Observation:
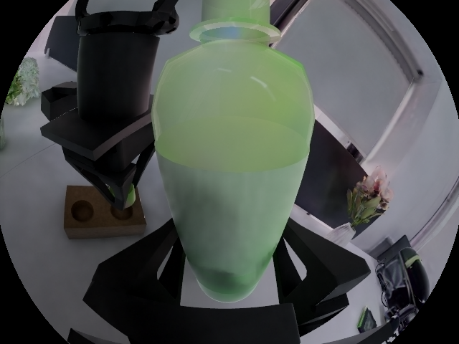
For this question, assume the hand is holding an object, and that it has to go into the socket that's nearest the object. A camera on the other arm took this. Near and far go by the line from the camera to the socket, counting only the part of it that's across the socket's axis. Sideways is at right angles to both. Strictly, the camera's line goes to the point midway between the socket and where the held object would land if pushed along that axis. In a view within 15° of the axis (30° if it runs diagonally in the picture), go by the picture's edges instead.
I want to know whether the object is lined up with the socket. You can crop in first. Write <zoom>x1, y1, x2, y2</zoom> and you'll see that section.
<zoom>70, 150, 170, 250</zoom>
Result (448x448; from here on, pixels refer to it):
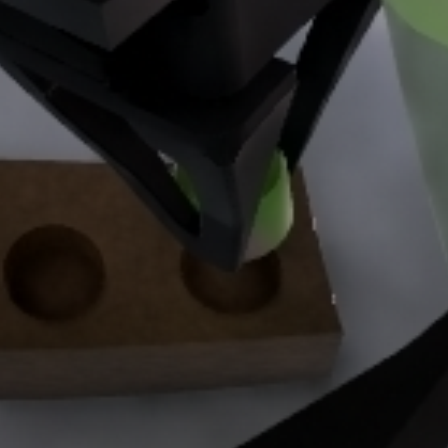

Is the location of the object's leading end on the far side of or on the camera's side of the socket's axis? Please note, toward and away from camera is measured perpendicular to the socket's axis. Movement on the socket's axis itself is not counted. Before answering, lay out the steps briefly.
Bottom at (236,214), socket at (230,268)
Gap along the axis ≈ 28.1 mm
Pushed straight in, it lands at (229,275)
Its miss has a component of 8.1 px towards the camera
Scale that way ≈ 2.9 px/mm
Offset = 8.1 / 2.9 = 2.8 mm
Answer: camera's side

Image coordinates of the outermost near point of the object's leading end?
(230,262)

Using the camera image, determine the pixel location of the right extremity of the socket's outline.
(282,276)

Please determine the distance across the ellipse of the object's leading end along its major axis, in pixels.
112 px

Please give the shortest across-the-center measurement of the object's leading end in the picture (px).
91 px

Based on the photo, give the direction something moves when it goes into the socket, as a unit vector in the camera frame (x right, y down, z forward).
[-0.52, 0.72, 0.46]

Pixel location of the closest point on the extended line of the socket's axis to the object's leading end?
(238,206)

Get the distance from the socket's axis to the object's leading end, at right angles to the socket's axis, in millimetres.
2.8 mm
